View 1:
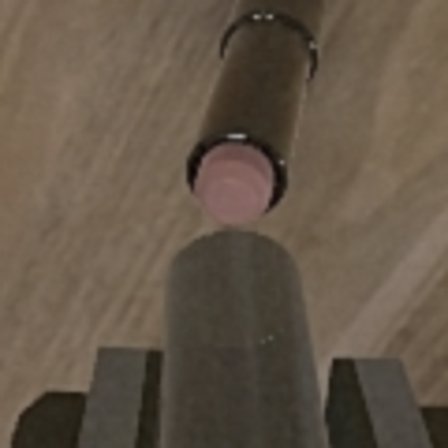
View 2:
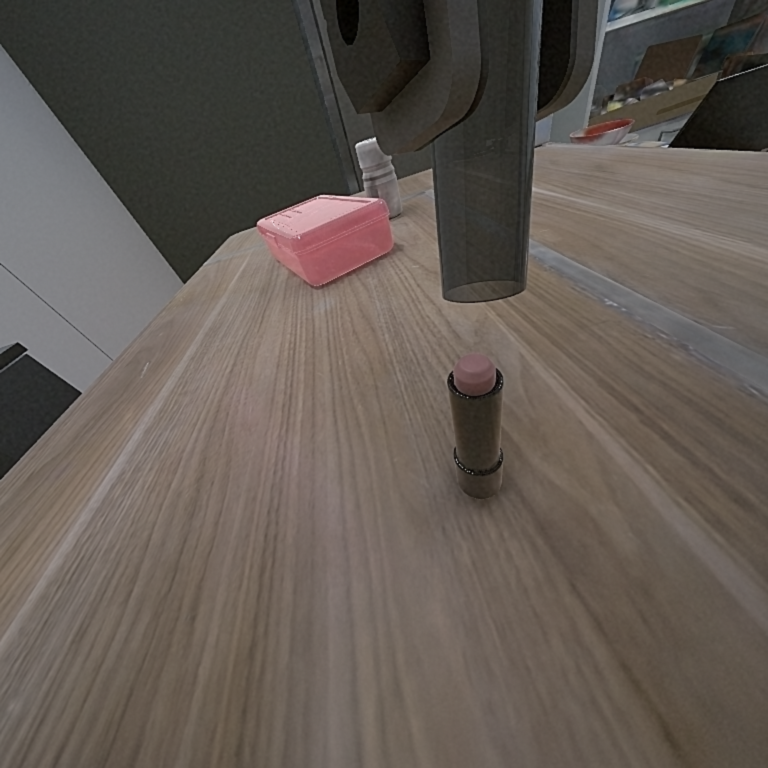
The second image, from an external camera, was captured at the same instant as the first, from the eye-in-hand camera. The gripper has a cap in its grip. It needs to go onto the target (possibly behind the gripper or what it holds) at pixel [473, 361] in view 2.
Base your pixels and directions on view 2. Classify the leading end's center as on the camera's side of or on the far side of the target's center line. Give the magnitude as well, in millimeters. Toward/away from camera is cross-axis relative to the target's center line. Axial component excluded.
Far side, 2.4 mm
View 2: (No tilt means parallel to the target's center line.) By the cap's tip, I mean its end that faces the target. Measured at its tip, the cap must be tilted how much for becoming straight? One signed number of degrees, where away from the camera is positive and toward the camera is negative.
+14°
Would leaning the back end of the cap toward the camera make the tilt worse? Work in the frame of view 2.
No
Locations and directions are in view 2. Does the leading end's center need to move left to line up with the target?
Yes
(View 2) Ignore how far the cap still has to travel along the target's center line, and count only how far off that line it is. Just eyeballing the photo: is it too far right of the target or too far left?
It's too far right.
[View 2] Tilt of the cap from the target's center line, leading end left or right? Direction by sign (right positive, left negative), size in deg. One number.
0
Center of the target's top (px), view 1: x=229, y=202
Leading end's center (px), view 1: x=232, y=291
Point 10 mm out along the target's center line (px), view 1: x=218, y=243
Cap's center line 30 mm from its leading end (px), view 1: x=241, y=430
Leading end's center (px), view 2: x=482, y=291
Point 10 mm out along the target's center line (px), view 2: x=472, y=332
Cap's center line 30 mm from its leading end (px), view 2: x=479, y=125
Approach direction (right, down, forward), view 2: [0.24, 0.70, 0.67]
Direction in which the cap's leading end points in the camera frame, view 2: [0.19, 0.85, 0.49]
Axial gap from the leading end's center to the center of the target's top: 19.8 mm
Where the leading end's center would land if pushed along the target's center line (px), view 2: x=483, y=355
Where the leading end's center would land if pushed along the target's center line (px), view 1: x=252, y=206
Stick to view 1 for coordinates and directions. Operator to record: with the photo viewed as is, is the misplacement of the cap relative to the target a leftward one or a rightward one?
Rightward
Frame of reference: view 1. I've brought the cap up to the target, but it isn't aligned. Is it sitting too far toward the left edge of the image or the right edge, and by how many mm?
The right edge, 3.5 mm
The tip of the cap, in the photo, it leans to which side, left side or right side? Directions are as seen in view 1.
left
